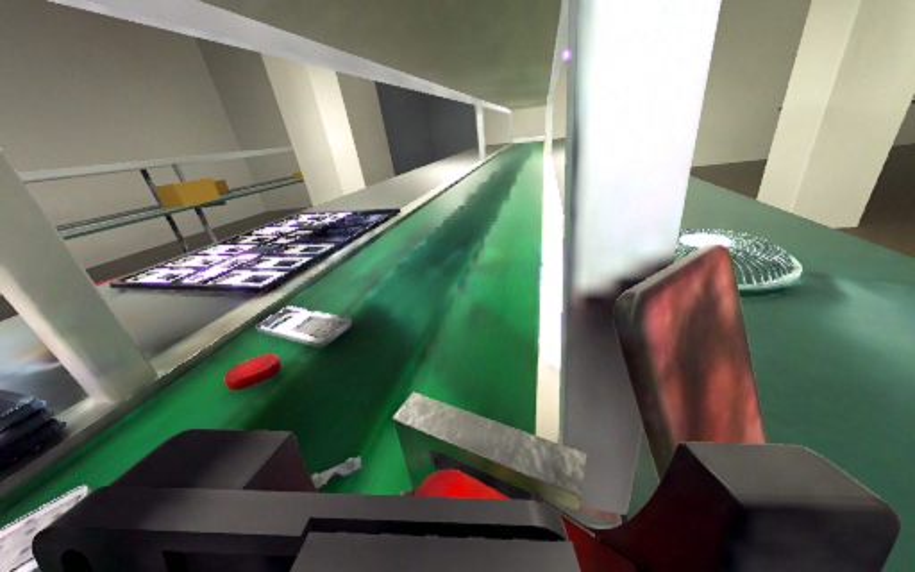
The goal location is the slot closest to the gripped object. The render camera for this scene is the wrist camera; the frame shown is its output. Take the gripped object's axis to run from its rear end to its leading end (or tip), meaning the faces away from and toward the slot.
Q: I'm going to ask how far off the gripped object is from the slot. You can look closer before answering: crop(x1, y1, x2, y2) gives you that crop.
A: crop(370, 272, 670, 572)
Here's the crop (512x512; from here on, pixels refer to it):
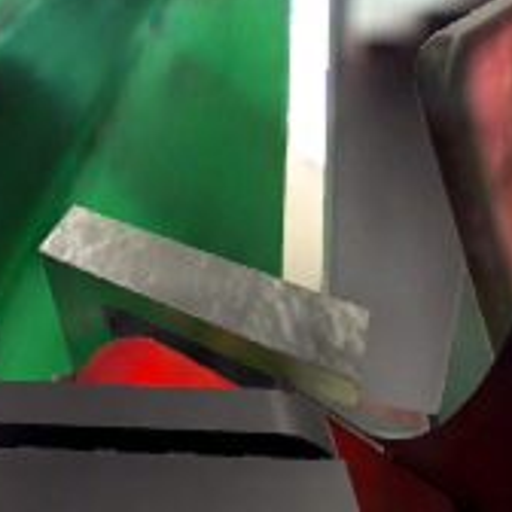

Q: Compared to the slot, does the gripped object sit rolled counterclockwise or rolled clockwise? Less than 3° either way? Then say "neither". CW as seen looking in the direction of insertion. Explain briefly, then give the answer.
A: Across its leading end, its midline runs from (142, 341) to (267, 412)
Matched to the slot, that would run from (143, 346) to (268, 407)
So it's rolled about 8° clockwise
Final answer: Clockwise

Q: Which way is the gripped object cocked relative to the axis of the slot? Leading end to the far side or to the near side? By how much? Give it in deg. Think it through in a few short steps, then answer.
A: If it were straight, the gripped object would be seen about 65° from end-on
It's seen about 64° from end-on
Its rear end leans 65 - 64 = 1° to the near side, so its leading end points to the far side
Final answer: 1° to the far side

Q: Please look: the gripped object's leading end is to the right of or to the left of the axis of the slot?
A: Right

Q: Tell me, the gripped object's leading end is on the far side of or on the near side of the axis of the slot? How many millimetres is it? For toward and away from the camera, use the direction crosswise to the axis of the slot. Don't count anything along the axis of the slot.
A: 12.4 mm to the near side

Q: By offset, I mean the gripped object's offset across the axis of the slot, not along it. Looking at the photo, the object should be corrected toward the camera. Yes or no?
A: No

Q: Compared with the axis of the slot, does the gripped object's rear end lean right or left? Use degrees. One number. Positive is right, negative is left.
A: -1
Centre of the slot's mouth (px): (186, 354)
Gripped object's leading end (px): (202, 375)
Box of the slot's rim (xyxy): [101, 304, 285, 409]
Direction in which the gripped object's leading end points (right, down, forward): [0.47, -0.44, 0.77]
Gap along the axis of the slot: 8.6 mm
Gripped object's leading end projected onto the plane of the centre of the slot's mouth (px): (213, 345)
